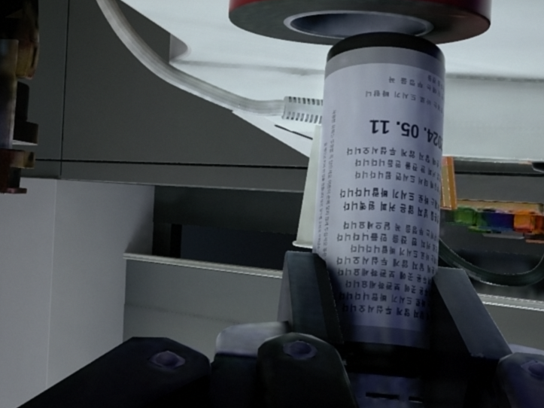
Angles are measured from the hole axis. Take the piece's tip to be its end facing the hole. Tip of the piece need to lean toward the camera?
Yes
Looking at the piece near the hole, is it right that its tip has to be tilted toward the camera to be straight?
Yes
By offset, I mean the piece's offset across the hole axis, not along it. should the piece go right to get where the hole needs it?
no
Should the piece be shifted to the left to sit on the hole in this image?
Yes
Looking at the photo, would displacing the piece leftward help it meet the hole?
Yes
